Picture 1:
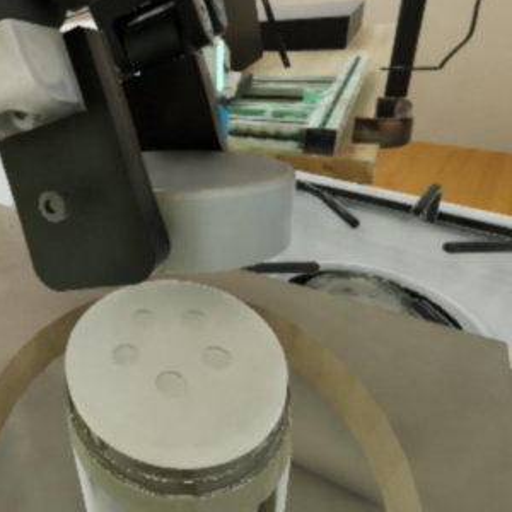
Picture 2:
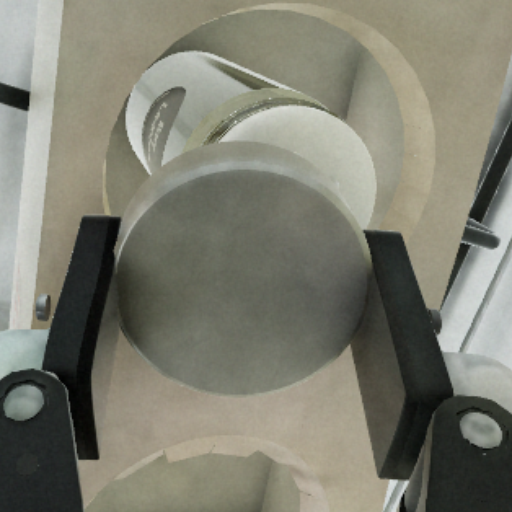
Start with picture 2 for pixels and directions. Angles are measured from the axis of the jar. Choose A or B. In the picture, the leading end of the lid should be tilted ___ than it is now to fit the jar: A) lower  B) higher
A
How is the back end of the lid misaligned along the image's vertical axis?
Tilted down
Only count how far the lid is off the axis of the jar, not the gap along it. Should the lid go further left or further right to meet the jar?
right
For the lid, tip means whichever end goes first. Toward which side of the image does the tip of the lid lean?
Right
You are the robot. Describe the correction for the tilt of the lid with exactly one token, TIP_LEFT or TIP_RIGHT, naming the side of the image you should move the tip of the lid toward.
TIP_LEFT
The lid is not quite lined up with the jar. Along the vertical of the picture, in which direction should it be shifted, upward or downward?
Upward
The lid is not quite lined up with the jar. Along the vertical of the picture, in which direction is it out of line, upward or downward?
Downward
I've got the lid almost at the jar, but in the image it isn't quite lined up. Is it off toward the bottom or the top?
bottom
